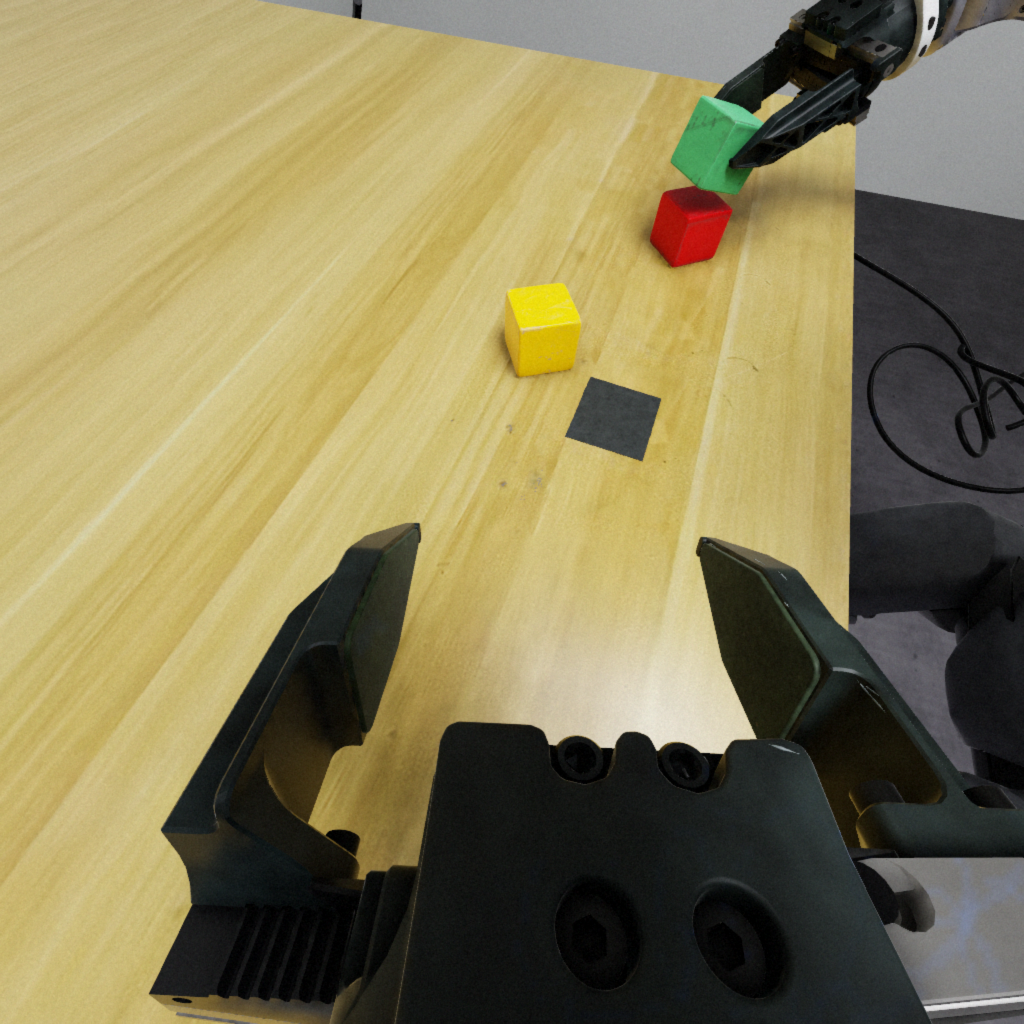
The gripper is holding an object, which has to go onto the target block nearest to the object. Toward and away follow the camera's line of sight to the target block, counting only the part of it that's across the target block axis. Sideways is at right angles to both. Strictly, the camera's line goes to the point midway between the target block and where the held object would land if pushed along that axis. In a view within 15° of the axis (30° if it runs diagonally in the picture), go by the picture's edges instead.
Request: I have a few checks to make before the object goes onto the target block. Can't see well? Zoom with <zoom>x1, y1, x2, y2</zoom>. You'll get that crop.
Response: <zoom>620, 90, 780, 250</zoom>
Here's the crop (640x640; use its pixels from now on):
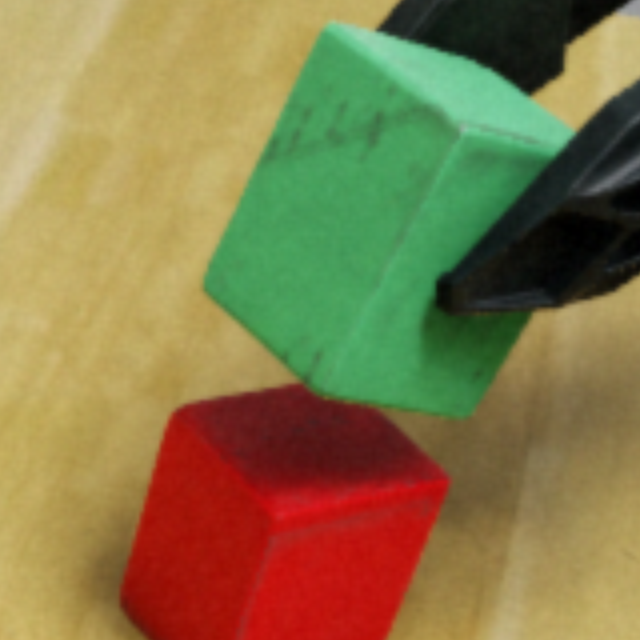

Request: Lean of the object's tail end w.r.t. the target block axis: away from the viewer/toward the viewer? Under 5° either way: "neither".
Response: away

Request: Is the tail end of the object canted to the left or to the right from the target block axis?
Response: right

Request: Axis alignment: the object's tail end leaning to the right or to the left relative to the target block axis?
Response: right

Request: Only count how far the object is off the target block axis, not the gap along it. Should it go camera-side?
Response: No.

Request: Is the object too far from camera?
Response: No
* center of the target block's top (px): (311, 439)
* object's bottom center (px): (332, 356)
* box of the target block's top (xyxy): [168, 369, 458, 514]
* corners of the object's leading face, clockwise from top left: (193, 287), (345, 317), (470, 425), (316, 400)
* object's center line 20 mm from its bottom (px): (399, 230)
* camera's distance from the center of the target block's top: 46.0 cm
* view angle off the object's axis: 77°
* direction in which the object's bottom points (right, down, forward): [-0.28, 0.56, 0.78]
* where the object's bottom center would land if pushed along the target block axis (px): (298, 454)
